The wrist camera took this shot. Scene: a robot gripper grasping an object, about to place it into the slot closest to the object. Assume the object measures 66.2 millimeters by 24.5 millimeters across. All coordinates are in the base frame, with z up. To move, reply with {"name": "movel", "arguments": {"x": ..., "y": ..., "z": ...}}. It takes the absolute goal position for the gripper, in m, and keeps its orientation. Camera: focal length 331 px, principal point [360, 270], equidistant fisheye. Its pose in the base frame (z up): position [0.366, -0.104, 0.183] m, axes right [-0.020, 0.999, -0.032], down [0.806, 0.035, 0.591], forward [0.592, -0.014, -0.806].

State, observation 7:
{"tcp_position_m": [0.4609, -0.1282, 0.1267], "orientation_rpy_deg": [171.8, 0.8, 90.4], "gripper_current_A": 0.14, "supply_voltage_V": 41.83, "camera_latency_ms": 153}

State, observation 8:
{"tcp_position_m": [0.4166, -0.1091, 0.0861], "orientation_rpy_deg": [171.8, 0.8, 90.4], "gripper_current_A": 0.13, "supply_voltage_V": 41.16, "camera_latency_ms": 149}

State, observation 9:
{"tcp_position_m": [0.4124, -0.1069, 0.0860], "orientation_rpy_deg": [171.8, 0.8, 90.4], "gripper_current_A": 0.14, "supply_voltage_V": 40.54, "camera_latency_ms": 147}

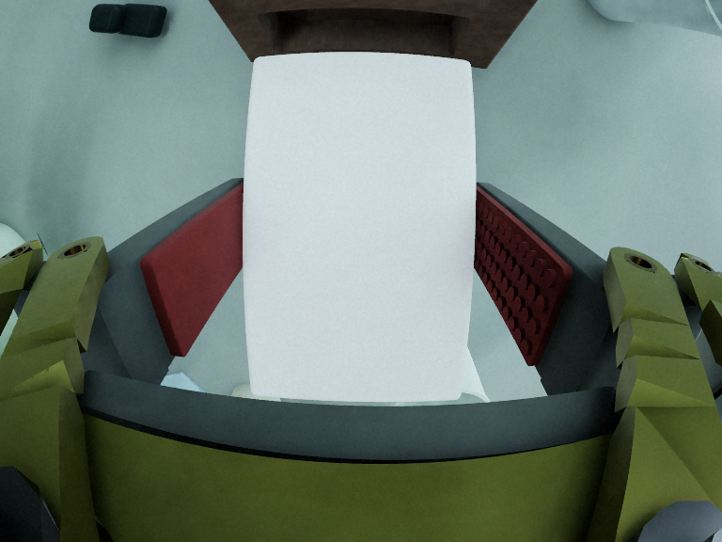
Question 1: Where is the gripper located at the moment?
[0.4124, -0.1069, 0.0860]
